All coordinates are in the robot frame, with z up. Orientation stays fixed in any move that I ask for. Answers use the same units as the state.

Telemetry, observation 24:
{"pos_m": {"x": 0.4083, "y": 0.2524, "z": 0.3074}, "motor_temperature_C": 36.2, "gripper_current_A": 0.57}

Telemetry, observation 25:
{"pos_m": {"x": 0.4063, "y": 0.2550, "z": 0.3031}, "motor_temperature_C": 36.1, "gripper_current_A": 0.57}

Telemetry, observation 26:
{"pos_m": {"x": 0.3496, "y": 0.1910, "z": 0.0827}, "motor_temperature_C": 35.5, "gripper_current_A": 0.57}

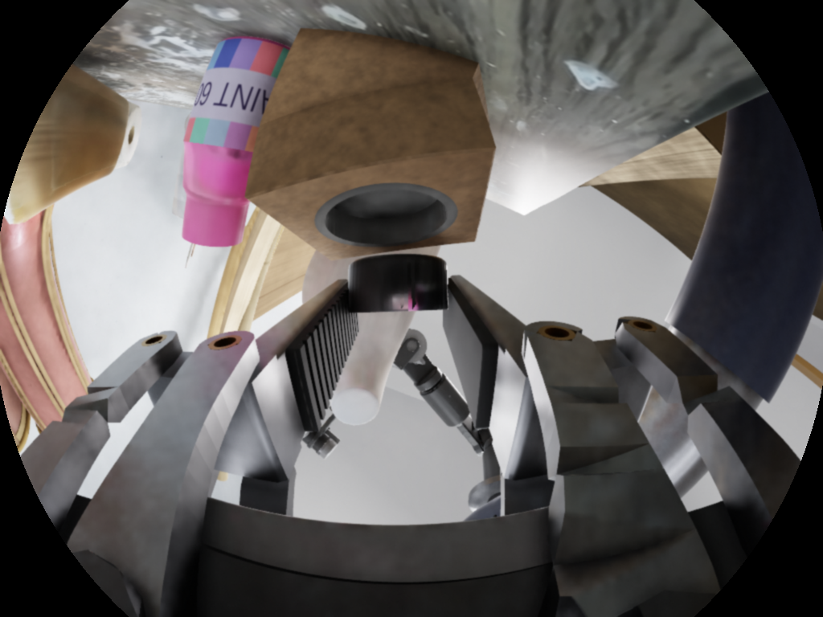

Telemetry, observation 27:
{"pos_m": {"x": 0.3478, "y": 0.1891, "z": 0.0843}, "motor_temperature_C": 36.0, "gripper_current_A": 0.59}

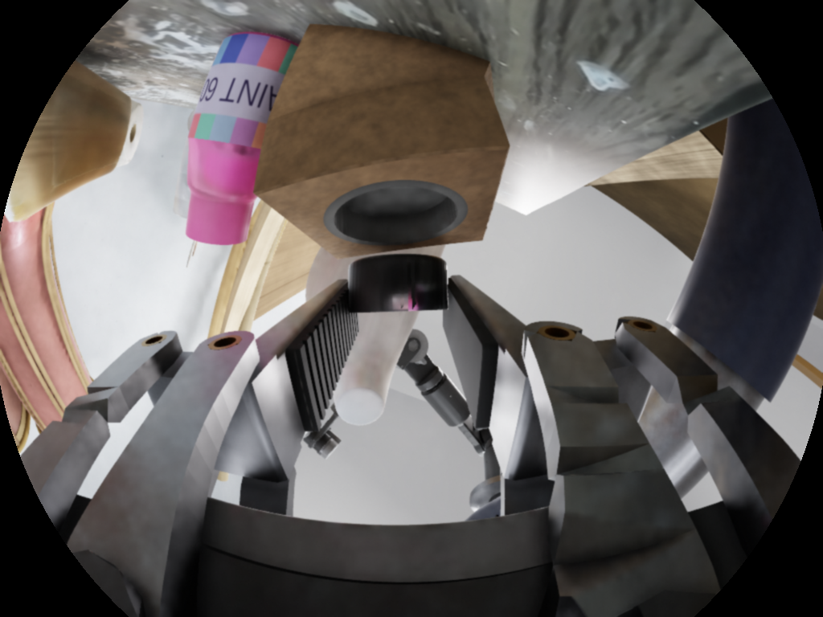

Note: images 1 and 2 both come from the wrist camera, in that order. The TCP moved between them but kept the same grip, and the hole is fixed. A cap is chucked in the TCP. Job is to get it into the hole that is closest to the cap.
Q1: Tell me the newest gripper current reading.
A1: 0.59 A
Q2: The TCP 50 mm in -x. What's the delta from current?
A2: {"x": -0.0500, "y": 0.0000, "z": 0.0000}
